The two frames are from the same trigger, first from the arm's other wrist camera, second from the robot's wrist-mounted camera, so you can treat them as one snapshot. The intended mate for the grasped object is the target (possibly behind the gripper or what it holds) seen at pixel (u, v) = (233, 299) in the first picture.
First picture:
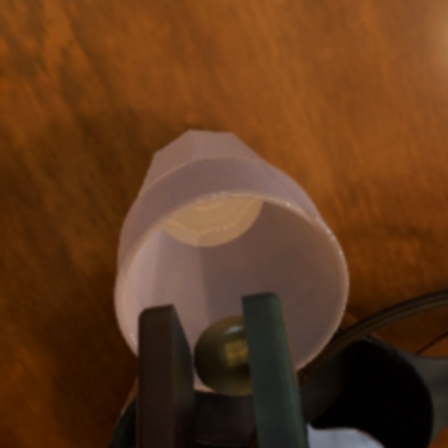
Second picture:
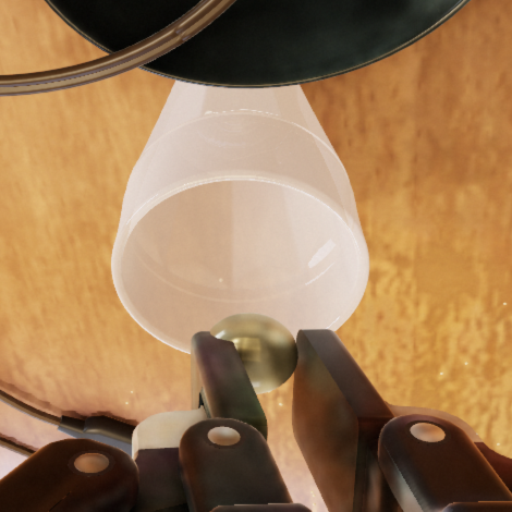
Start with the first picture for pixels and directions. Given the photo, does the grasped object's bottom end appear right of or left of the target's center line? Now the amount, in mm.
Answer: left, 2.0 mm
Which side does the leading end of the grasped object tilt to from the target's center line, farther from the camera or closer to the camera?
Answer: closer
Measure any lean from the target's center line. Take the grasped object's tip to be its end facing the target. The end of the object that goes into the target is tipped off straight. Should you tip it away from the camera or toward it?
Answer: away
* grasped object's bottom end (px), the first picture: [234, 345]
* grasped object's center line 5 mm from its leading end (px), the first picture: [238, 361]
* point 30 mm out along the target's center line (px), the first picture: [255, 385]
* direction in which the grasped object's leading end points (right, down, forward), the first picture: [-0.12, -0.48, 0.87]
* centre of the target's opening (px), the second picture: [238, 276]
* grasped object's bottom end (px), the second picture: [249, 340]
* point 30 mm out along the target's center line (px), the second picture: [239, 393]
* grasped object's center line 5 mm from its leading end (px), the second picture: [249, 360]
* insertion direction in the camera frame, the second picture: [0.11, -0.61, 0.79]
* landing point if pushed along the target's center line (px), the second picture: [248, 278]
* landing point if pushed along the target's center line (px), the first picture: [223, 300]
